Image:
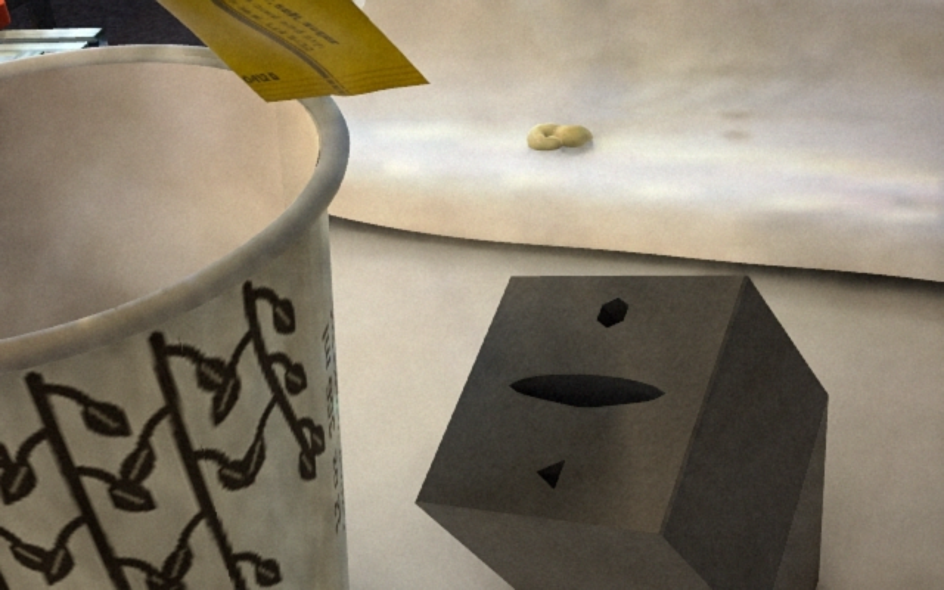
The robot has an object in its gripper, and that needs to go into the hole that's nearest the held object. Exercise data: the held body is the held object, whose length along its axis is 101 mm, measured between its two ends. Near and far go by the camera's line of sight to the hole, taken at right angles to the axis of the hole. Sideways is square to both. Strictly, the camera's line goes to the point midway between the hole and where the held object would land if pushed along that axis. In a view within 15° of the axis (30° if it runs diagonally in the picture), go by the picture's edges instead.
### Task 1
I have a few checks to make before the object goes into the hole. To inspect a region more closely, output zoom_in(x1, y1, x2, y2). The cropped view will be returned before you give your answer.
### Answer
zoom_in(160, 0, 730, 570)
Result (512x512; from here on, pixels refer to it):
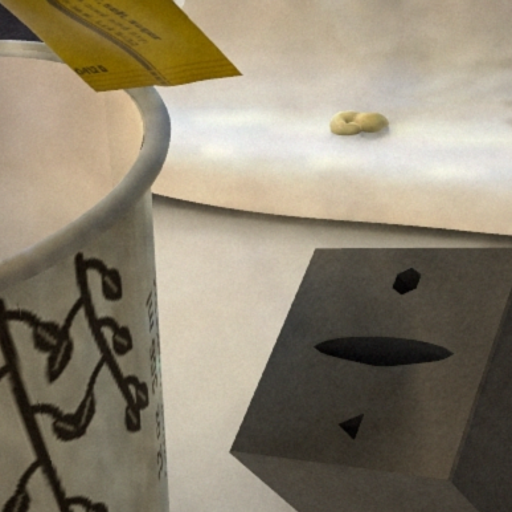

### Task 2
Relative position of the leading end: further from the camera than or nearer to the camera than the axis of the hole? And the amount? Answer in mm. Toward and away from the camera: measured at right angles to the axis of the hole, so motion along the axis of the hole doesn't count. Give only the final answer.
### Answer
Further, 2.8 mm

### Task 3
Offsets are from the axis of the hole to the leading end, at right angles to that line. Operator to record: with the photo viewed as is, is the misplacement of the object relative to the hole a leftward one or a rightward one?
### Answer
Rightward

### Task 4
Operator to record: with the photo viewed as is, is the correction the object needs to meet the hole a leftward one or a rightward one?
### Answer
Leftward

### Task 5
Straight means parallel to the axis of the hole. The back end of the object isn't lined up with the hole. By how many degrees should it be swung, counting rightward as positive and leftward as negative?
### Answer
+3°

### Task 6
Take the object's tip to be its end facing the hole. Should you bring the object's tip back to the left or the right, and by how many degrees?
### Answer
The left, 3°

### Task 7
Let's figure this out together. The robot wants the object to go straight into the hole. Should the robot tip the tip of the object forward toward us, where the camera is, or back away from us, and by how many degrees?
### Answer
Forward toward us, 3 degrees.

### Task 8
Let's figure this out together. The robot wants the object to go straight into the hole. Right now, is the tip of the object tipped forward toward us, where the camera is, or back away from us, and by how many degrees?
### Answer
Back away from us, 3 degrees.
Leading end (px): [165, 85]
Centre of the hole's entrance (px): [380, 351]
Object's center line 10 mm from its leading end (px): [122, 42]
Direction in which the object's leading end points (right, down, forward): [0.54, 0.50, 0.68]
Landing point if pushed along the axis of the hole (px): [382, 334]
